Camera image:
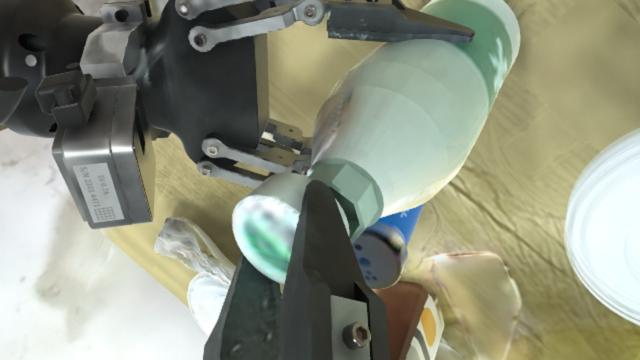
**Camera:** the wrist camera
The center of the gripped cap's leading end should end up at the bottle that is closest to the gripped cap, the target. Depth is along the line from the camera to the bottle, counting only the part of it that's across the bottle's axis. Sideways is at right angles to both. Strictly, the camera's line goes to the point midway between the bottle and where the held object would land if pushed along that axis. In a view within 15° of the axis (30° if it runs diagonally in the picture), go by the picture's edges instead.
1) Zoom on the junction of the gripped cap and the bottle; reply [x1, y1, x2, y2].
[230, 90, 440, 300]
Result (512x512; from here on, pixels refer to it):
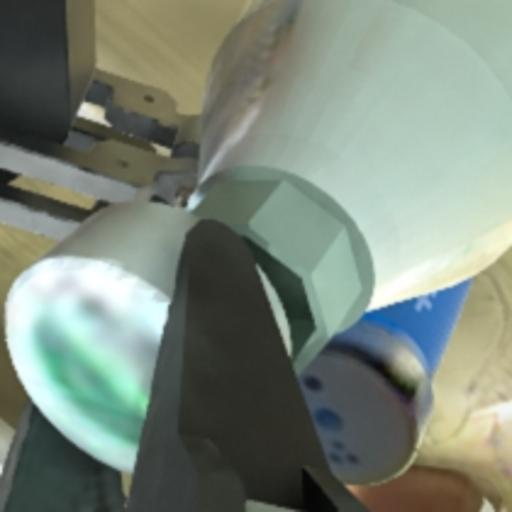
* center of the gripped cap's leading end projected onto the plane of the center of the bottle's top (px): [213, 265]

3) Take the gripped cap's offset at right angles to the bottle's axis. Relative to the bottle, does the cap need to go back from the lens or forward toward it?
Back from the lens, 3 mm.

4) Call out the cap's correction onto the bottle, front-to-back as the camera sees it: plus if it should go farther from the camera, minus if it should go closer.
+3 mm
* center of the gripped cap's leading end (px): [178, 308]
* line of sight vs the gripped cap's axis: 47.2°
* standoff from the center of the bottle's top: 9 mm
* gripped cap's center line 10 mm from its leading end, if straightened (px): [136, 359]
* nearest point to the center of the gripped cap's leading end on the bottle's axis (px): [203, 349]

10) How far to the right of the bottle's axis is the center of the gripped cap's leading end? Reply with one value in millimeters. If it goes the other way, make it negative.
-5

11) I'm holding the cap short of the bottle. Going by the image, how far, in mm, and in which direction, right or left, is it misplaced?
5 mm, left

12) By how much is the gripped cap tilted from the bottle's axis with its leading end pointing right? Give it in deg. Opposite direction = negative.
3.0
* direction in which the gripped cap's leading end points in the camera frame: [0.48, -0.48, 0.73]

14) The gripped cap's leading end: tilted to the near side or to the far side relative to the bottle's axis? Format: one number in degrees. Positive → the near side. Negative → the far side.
-0.6

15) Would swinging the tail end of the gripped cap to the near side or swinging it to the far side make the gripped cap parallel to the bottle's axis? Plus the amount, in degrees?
0.6° to the far side
